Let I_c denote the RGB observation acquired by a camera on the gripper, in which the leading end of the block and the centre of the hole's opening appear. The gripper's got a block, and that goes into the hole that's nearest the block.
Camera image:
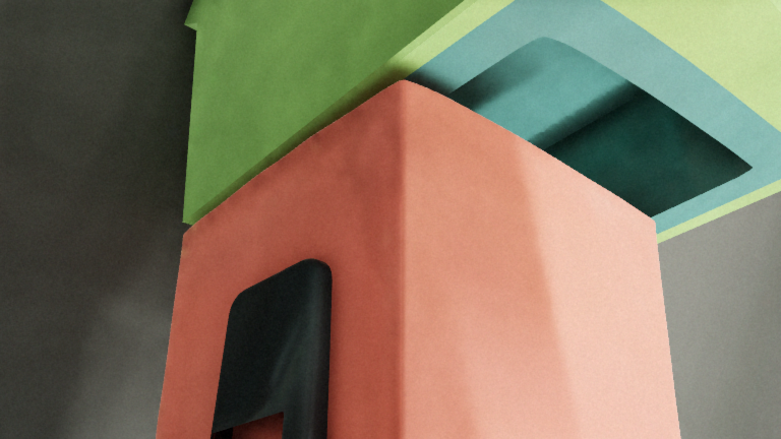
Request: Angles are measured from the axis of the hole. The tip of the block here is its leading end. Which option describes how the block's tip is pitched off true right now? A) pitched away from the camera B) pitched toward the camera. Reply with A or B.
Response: A
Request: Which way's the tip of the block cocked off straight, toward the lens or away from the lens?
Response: Away
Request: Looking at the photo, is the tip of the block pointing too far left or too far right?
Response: It's pointing too far right.
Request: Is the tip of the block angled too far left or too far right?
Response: Too far right
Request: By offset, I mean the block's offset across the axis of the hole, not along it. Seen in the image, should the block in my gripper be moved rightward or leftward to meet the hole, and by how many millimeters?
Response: Rightward, 20 mm
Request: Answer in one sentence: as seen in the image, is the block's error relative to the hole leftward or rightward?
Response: Its error is leftward.
